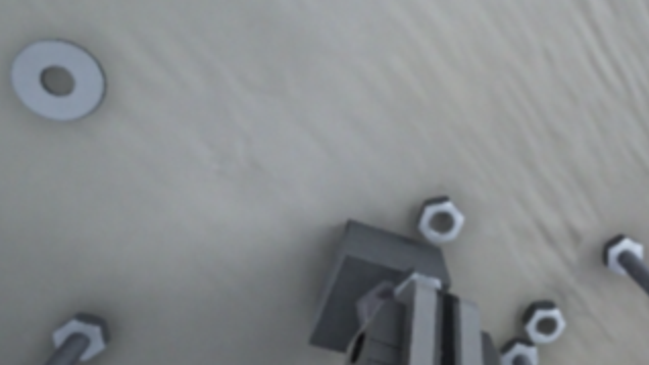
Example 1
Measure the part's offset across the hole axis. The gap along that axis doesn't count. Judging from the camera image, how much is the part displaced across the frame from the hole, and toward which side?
7.7 mm toward the right

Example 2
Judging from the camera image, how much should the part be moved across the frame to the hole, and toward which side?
7.7 mm toward the left

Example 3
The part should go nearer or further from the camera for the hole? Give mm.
Further, 6.8 mm.
